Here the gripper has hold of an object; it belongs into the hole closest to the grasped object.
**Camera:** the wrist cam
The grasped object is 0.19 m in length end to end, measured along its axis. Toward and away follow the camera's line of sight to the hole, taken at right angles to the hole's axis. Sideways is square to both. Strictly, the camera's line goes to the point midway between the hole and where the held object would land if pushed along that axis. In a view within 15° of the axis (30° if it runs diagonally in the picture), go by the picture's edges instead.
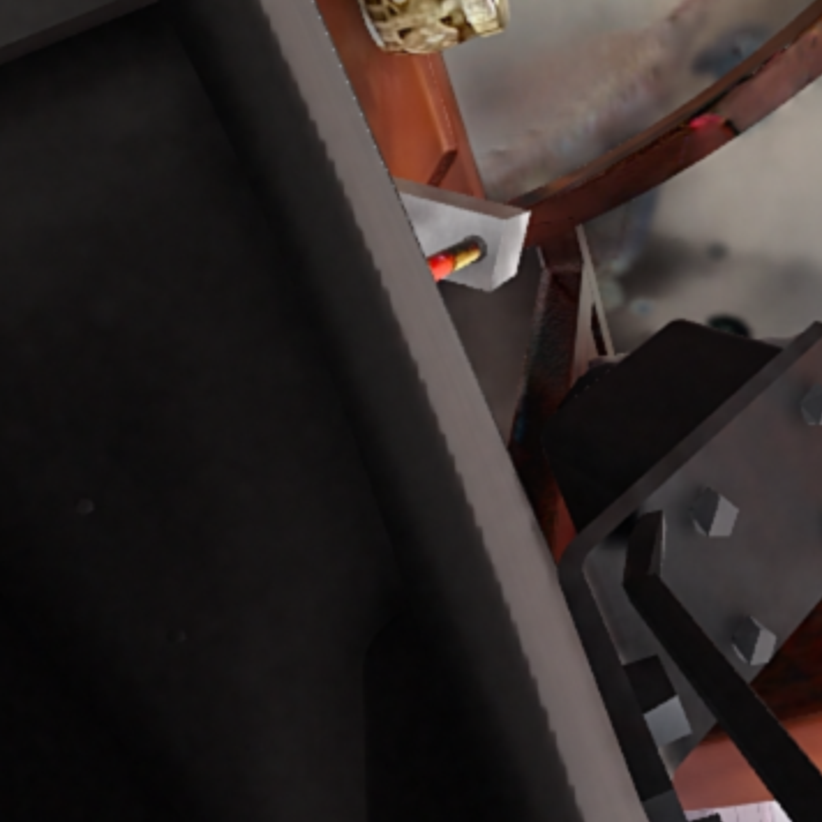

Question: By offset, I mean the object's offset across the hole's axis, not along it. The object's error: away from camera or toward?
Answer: Toward the camera.
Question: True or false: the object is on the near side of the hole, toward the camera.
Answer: True
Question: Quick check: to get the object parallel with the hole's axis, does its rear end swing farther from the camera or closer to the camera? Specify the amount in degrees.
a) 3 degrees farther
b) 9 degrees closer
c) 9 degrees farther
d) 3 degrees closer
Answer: b
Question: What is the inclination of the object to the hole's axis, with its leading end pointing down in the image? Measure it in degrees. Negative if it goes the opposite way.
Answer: -1
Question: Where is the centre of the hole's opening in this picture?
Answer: [473, 248]
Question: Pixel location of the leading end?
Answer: [471, 248]
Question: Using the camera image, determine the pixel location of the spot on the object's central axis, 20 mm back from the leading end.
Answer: [443, 262]
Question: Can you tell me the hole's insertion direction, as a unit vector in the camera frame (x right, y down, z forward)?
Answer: [0.30, -0.11, 0.95]
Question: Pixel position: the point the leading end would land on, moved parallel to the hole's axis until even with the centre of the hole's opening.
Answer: [484, 242]
